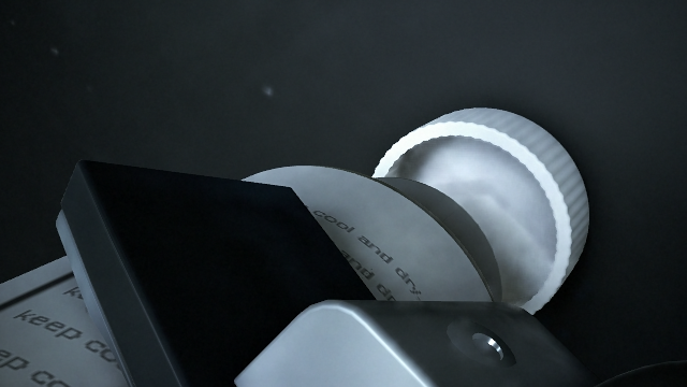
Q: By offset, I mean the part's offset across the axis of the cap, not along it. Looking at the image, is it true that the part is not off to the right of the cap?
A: Yes
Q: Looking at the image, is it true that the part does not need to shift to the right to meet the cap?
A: No
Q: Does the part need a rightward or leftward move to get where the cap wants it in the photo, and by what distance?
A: Rightward, 2.9 mm
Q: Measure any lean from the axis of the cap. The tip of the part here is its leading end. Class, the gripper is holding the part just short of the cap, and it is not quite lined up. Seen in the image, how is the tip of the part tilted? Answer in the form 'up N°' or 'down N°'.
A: down 3°
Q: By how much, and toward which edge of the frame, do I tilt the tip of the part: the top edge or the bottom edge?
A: 3° toward the top edge
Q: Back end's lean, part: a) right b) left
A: a
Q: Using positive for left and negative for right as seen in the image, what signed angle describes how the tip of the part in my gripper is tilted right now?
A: 4°
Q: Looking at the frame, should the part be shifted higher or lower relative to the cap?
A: Higher
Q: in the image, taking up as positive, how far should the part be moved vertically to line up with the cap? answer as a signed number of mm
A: +2.6 mm
